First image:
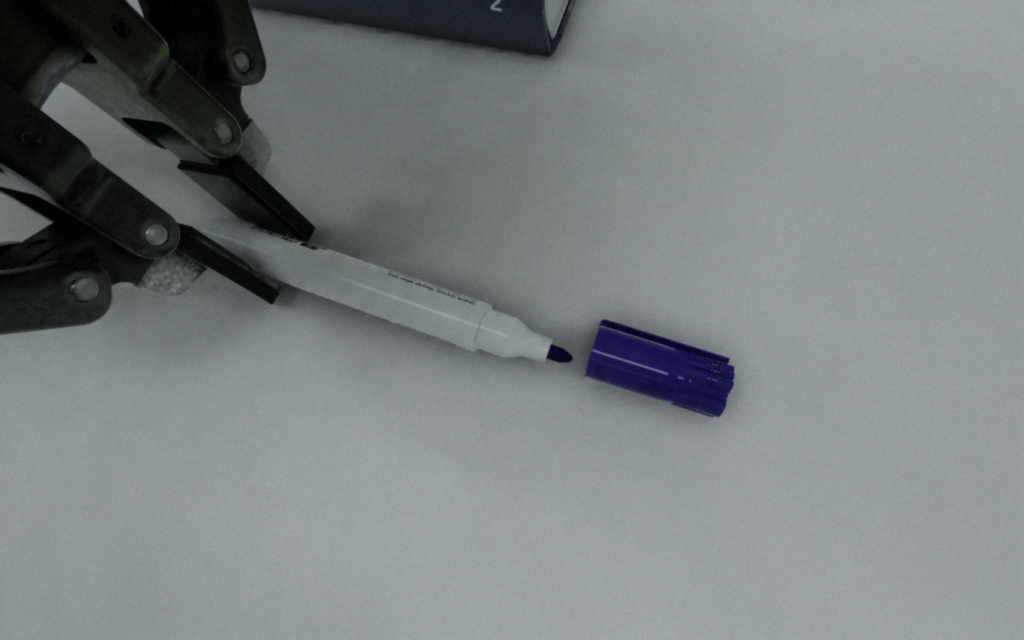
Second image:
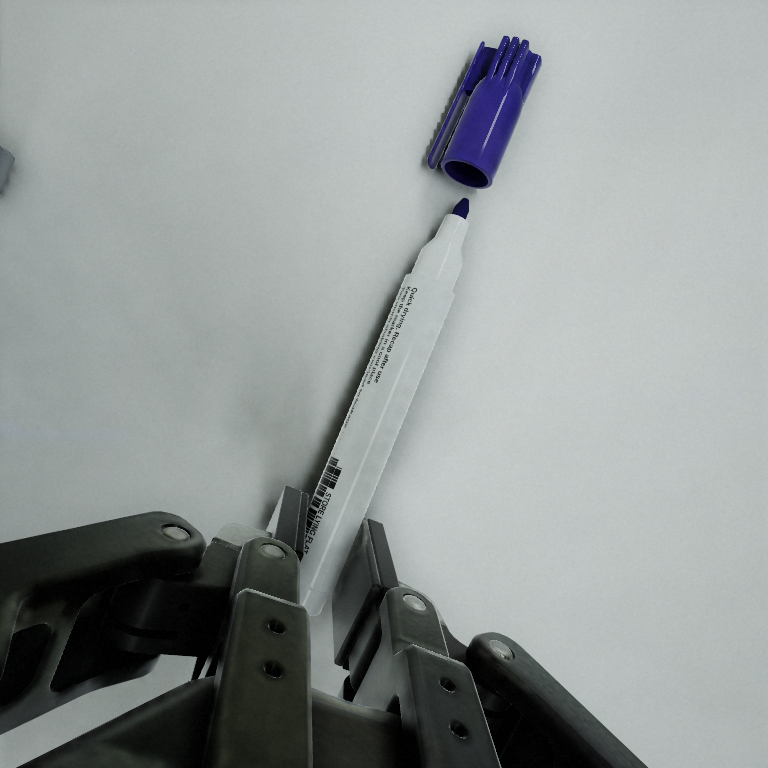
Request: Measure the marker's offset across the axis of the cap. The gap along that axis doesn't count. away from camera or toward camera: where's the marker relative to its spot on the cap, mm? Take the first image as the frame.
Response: away from camera, 2.2 mm
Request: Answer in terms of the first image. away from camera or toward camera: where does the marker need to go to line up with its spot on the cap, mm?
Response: toward camera, 2.2 mm
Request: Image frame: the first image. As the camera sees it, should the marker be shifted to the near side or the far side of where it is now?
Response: the near side
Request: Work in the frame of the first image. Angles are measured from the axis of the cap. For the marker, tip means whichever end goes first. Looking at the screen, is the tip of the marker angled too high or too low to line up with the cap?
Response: Too low
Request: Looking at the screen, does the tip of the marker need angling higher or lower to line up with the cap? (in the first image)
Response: Higher
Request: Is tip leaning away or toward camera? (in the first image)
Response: away
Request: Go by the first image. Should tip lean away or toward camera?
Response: toward
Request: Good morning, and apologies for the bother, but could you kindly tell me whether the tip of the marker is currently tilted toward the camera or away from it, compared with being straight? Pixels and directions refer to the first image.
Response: Away
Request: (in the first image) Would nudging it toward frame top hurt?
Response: No
